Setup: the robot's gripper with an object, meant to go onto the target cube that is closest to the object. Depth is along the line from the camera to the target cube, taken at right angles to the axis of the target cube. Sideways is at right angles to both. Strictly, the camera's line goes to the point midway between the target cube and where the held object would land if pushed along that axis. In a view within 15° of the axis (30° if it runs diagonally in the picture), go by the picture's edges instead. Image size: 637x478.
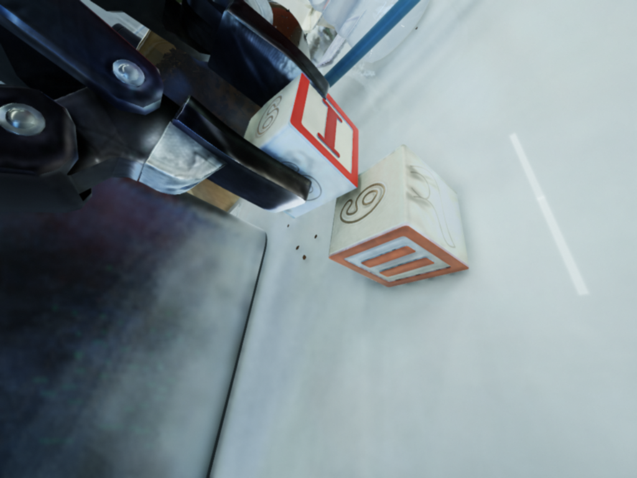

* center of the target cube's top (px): (363, 202)
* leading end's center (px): (326, 175)
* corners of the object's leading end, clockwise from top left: (303, 166), (360, 129), (358, 188), (293, 220)
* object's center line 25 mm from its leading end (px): (275, 131)
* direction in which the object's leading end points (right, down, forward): [0.68, 0.43, 0.59]
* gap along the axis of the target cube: 5.6 mm
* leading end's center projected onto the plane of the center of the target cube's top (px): (336, 183)
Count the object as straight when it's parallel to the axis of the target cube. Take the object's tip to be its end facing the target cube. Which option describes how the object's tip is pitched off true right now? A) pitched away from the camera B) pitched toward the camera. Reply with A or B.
A
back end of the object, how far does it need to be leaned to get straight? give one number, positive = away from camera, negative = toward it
+7°
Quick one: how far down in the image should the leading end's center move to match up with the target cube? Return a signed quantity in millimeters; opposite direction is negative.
0.1
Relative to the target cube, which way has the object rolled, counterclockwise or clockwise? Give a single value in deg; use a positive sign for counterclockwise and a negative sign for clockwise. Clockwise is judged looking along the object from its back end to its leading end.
2
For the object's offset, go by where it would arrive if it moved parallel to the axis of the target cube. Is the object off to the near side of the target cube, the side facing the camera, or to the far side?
far
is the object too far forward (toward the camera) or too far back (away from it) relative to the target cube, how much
too far back, 24.1 mm
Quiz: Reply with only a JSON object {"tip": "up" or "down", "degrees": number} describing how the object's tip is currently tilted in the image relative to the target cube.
{"tip": "down", "degrees": 5}
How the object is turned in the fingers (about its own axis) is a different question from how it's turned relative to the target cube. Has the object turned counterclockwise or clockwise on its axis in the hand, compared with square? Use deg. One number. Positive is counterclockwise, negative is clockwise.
13
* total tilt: 9 degrees
